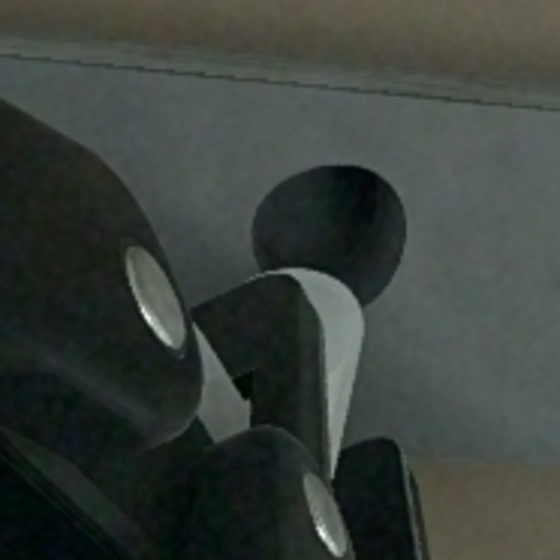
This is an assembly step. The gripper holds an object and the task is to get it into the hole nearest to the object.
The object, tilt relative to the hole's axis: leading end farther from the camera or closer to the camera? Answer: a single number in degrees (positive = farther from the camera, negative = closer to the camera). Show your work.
Leading end at x=295, y=329
10 mm back along its center line: x=282, y=374
If it were straight, that would be at x=303, y=360
The difference has a component of 7.2 px farther from the camera
At about 8.89 px/mm, that's 7.2 / 8.89 = 0.8 mm
Its back end leans asin(0.8 / 10) = 5° that way, so its leading end points closer to the camera
Answer: -5
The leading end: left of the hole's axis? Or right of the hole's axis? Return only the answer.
left
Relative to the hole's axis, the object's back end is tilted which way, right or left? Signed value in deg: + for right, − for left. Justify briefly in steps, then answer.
Leading end at x=295, y=329
10 mm back along its center line: x=282, y=374
If it were straight, that would be at x=303, y=360
The difference has a component of 24.7 px left
At about 9.55 px/mm, that's 24.7 / 9.55 = 2.6 mm
Its back end leans asin(2.6 / 10) = 15° that way, so its leading end points right
Answer: -15
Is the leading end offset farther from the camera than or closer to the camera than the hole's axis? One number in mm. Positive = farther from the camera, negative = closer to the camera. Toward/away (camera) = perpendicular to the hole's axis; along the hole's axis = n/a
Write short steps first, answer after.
Leading end at x=295, y=329, hole at x=330, y=240
Gap along the axis ≈ 3.4 mm
Pushed straight in, it lands at x=292, y=320
Its miss has a component of 62.7 px farther from the camera
Scale that way ≈ 8.33 px/mm
Offset = 62.7 / 8.33 = 7.5 mm
Answer: 7.5
